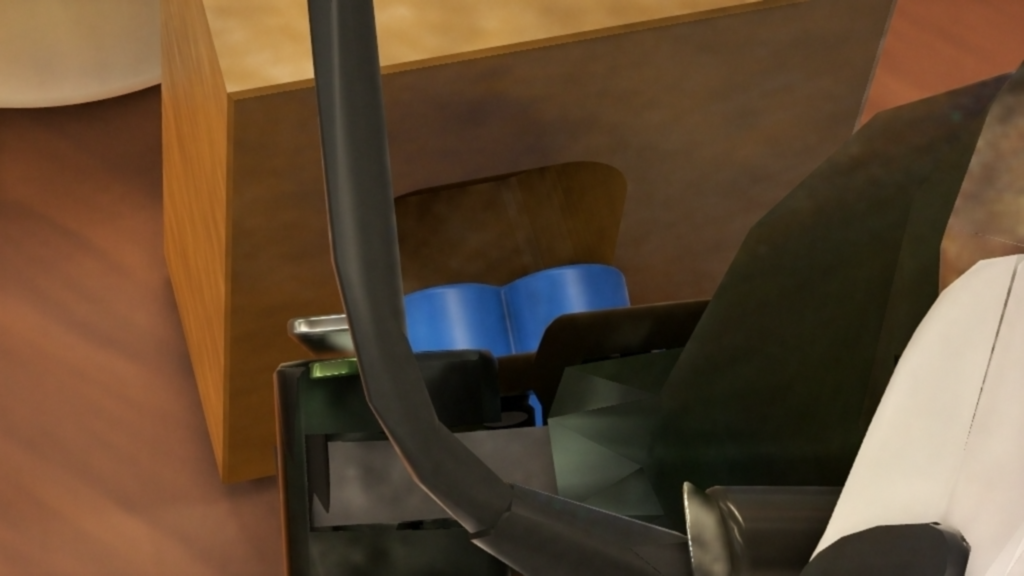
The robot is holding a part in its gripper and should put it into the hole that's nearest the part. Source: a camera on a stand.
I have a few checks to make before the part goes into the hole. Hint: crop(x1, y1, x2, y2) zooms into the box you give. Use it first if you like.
crop(100, 0, 640, 540)
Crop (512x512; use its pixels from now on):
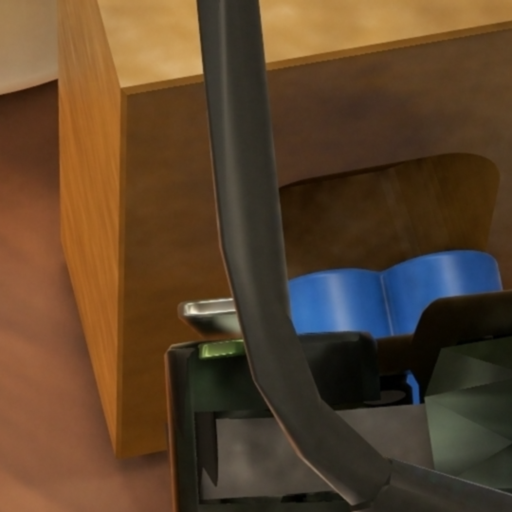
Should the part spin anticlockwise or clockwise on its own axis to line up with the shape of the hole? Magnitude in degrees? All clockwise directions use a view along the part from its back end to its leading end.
clockwise, 4.4°
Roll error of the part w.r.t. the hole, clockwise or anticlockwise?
anticlockwise
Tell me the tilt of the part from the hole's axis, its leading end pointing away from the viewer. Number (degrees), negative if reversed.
-11.4
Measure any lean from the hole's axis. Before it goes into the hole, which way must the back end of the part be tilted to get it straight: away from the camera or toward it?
The back end must be tilted 11.4° toward the camera.
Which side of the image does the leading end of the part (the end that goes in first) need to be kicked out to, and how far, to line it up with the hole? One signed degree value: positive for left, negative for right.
5.7°
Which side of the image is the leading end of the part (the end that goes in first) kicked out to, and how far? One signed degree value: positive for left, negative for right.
-5.7°
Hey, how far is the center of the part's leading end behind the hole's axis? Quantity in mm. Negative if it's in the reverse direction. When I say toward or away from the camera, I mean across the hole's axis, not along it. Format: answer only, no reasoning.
1.7
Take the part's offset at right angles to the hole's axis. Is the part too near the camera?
No
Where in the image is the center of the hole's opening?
(364, 239)
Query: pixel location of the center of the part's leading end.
(376, 297)
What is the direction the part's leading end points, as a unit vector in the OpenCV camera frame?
[-0.18, -0.94, 0.30]
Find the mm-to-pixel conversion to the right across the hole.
6.6
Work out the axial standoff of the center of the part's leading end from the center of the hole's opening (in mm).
9.2 mm
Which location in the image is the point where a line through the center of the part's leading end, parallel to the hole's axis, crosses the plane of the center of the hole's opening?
(360, 246)
